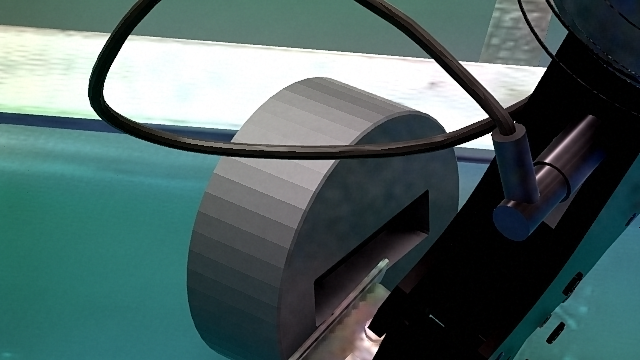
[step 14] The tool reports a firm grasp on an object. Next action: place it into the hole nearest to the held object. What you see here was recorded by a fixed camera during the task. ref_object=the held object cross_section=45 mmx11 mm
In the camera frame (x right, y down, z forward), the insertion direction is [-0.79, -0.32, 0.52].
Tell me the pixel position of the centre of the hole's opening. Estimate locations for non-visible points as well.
(373, 256)
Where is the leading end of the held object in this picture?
(325, 324)
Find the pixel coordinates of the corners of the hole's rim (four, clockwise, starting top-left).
(313, 280), (428, 188), (429, 234), (316, 327)
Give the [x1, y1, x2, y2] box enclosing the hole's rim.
[313, 188, 429, 327]
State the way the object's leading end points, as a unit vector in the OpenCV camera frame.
[-0.77, -0.62, 0.18]
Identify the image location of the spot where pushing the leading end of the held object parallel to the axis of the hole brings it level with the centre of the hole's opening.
(313, 318)
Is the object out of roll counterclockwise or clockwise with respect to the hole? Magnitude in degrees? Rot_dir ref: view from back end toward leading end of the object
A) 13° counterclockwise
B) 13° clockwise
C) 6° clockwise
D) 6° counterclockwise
A
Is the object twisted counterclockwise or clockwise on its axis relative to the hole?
counterclockwise
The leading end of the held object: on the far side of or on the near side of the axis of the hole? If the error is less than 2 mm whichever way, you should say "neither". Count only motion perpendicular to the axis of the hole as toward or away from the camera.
near side
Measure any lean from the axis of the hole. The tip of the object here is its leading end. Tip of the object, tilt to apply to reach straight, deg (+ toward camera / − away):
-22°
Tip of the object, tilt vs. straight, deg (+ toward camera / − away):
22°
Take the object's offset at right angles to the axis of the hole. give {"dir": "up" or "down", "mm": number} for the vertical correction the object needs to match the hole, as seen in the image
{"dir": "up", "mm": 20.2}
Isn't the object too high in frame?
No
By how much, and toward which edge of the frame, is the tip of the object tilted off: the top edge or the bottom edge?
16° toward the top edge
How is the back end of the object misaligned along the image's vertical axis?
Tilted down
